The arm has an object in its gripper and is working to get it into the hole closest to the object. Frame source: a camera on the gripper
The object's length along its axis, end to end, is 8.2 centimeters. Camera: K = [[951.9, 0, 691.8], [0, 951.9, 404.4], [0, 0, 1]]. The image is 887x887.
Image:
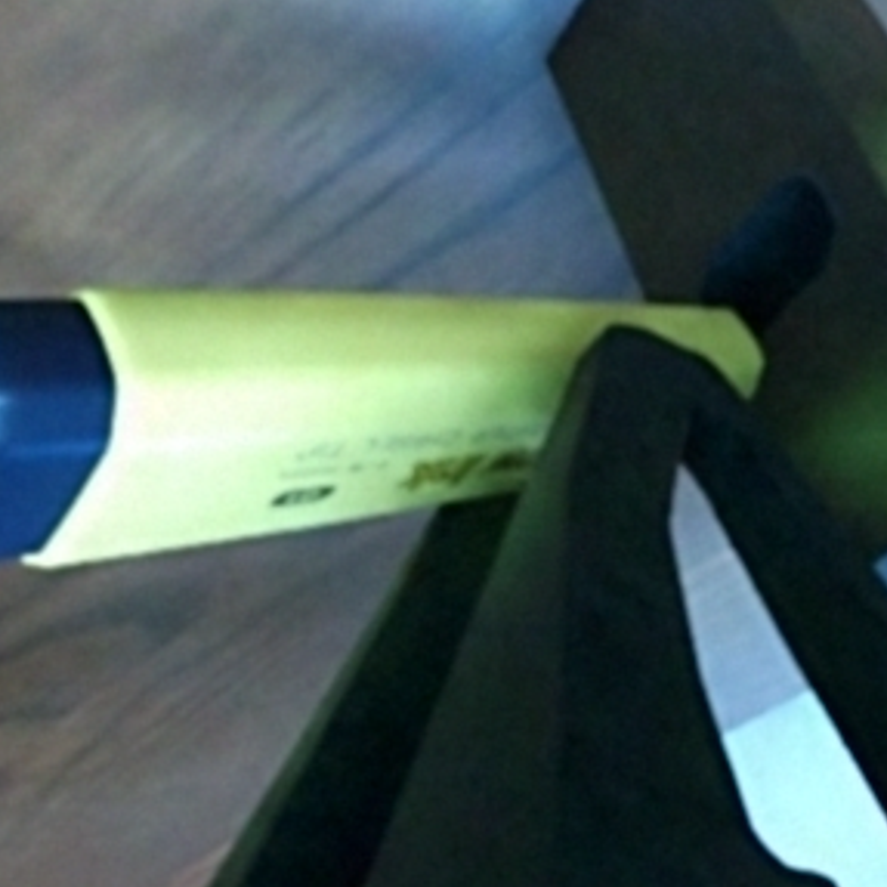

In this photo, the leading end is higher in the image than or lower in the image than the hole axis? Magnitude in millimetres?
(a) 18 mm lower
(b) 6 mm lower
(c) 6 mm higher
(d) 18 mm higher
a
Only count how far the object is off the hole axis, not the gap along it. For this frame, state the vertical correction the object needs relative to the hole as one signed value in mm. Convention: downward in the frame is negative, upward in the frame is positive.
+18 mm
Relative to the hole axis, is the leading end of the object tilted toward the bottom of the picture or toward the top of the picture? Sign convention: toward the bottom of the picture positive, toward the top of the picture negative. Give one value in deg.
-4
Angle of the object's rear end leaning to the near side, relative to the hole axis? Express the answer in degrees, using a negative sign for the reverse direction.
15
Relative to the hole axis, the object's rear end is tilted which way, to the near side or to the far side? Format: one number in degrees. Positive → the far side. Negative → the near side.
-15
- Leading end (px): (687, 388)
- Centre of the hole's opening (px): (763, 265)
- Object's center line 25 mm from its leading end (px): (559, 397)
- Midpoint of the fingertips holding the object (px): (581, 419)
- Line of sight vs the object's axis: 34°
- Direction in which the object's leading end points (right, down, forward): [0.56, -0.05, 0.83]
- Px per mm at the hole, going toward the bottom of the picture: 7.3
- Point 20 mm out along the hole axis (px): (651, 237)
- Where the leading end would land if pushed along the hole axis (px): (749, 395)
